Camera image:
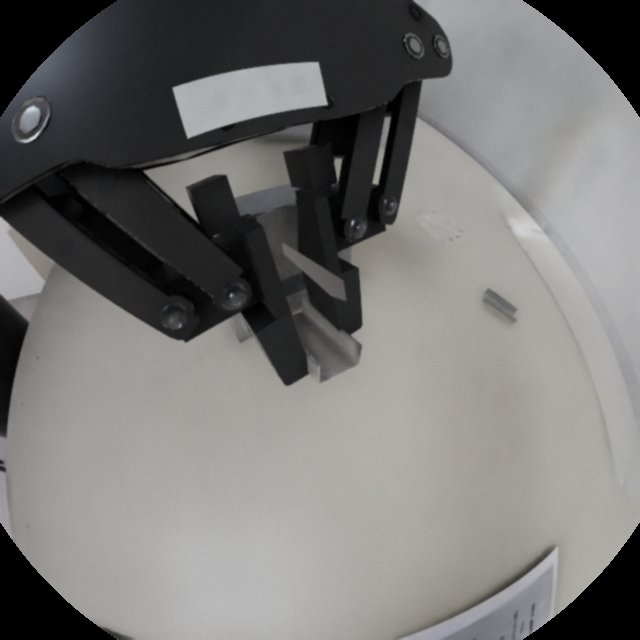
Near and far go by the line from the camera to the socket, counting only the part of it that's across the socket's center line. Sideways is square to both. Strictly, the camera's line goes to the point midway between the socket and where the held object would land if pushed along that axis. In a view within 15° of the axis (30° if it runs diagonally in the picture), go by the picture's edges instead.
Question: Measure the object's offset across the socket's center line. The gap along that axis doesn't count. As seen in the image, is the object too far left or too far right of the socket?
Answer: Too far left
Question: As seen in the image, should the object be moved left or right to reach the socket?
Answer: Right
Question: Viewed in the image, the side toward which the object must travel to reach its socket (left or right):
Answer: Right
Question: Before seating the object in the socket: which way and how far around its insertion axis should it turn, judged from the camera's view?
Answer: counterclockwise 7°
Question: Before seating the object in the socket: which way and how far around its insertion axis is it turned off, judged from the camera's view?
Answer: clockwise 7°
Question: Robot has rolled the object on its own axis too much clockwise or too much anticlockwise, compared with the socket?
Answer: clockwise
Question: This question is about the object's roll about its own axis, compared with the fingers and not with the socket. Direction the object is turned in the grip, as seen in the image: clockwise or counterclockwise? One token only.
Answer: clockwise
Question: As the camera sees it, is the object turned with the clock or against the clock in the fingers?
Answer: with
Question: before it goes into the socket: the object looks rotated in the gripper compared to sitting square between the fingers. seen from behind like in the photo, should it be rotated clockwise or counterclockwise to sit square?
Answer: counterclockwise
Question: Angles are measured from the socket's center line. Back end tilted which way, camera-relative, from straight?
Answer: Toward the camera.
